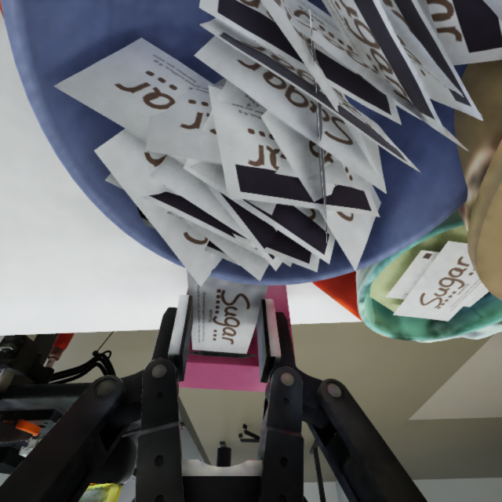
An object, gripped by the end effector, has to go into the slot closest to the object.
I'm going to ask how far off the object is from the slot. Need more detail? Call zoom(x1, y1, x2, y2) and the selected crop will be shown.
zoom(150, 240, 280, 370)
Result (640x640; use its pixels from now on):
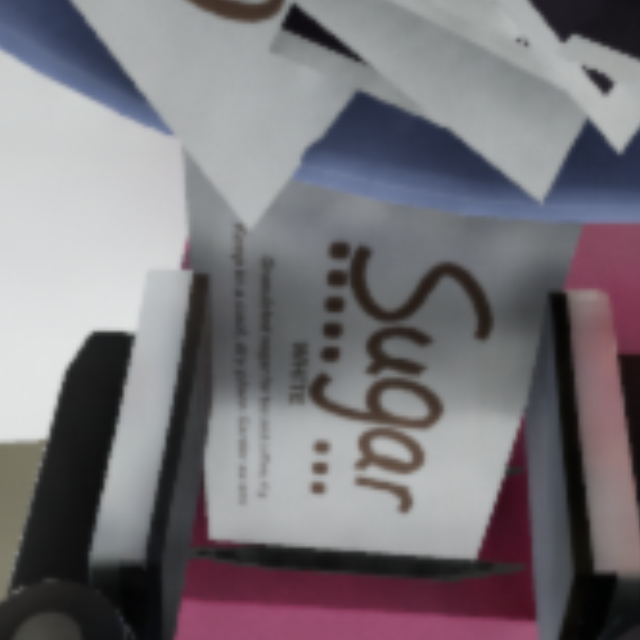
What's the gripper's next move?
Tilt the object's rear end 8 deg nearer to the camera, pivoting on its leading end. Shift the object 0.6 mm to the right. Then slide it straight in.
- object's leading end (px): (343, 549)
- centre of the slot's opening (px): (347, 561)
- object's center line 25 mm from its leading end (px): (362, 412)
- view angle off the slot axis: 27 deg
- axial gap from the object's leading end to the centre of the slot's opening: 2.4 mm
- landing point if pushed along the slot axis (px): (342, 558)
